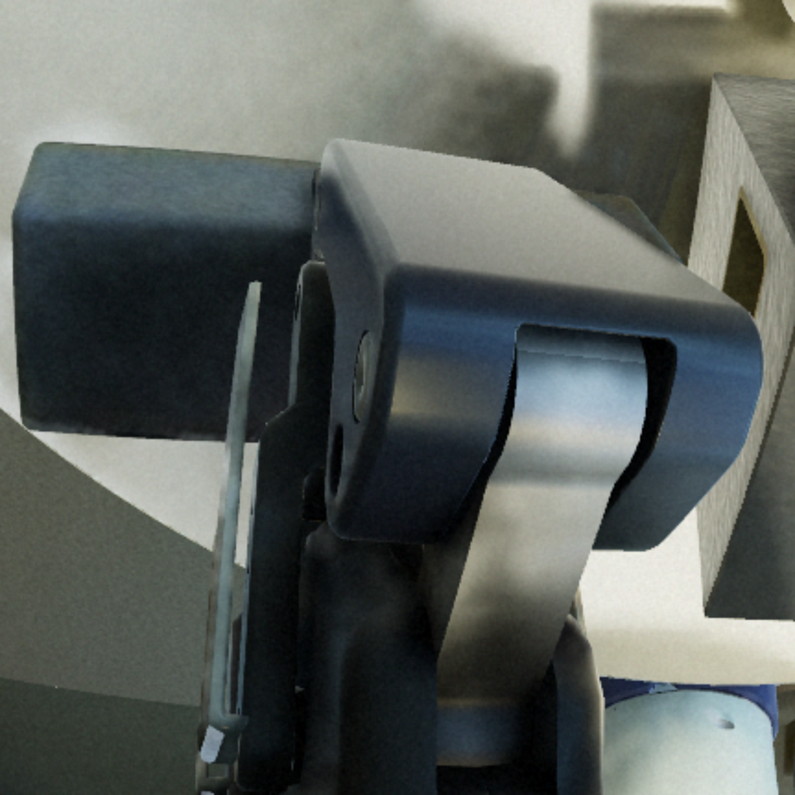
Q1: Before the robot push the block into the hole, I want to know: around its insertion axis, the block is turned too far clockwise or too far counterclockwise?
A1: Too far clockwise
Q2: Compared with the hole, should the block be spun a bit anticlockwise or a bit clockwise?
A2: anticlockwise
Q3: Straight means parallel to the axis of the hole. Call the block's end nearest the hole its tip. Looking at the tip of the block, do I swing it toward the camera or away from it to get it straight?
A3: Toward
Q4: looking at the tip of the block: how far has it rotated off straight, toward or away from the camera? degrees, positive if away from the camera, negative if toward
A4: +26.8°
